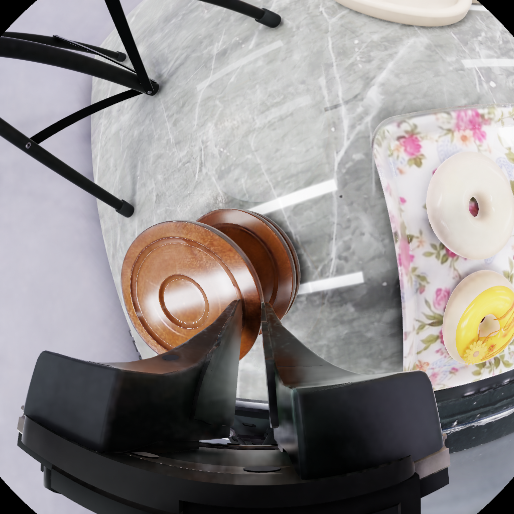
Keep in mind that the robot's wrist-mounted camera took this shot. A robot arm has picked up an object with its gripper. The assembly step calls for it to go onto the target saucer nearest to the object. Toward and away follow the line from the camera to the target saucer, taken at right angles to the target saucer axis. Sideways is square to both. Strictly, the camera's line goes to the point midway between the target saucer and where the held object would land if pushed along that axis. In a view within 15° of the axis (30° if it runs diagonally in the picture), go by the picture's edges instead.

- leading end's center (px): (187, 298)
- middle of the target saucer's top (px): (227, 276)
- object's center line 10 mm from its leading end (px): (181, 303)
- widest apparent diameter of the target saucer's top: 134 px
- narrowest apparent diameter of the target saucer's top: 110 px
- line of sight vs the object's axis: 36°
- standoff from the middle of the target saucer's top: 41.2 mm
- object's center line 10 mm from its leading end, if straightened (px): (178, 303)
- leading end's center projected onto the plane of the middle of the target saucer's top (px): (219, 283)
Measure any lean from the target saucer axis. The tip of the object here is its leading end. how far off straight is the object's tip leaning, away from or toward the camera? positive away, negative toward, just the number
+11°
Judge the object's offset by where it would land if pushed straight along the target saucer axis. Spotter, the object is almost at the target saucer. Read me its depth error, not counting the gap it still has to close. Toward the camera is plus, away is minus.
-10.7 mm
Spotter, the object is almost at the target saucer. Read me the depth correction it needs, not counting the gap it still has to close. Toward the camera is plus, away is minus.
+10.7 mm
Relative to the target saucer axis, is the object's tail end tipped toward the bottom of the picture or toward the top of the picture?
down
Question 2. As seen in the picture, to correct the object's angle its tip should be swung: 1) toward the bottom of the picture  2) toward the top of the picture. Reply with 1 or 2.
1
